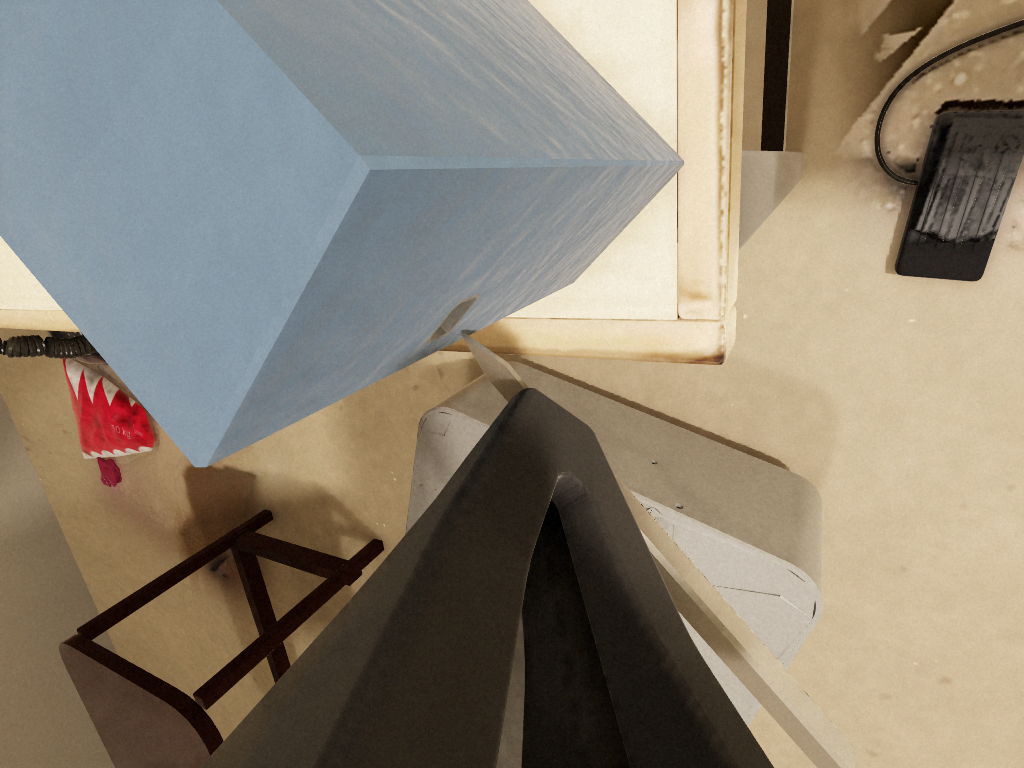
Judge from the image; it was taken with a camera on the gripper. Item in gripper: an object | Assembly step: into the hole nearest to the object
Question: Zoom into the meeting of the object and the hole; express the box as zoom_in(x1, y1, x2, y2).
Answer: zoom_in(400, 270, 540, 410)
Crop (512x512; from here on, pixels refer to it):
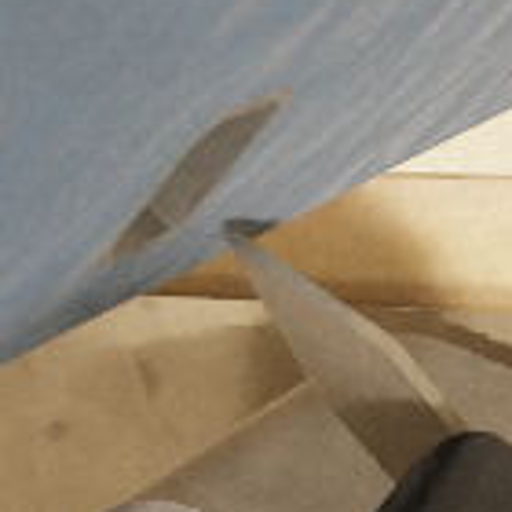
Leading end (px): [230, 234]
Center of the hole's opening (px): [194, 179]
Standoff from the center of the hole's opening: 1.0 mm
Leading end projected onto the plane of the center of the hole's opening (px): [215, 216]

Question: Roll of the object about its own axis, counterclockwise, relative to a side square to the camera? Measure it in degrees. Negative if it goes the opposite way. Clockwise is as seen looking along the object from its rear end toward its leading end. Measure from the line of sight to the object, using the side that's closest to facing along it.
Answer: -36

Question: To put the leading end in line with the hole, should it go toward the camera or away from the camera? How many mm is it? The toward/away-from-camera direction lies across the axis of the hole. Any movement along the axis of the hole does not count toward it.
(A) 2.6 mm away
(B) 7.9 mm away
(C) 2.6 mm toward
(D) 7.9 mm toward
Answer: D

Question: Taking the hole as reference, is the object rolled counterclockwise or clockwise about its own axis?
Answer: Counterclockwise

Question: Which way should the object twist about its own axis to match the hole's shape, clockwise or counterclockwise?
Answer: Clockwise

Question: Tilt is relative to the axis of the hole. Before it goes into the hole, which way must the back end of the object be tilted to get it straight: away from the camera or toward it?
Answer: The back end must be tilted 10° toward the camera.

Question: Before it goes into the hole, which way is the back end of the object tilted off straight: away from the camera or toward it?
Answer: The back end is tilted 10° away from the camera.
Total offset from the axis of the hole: 7.9 mm
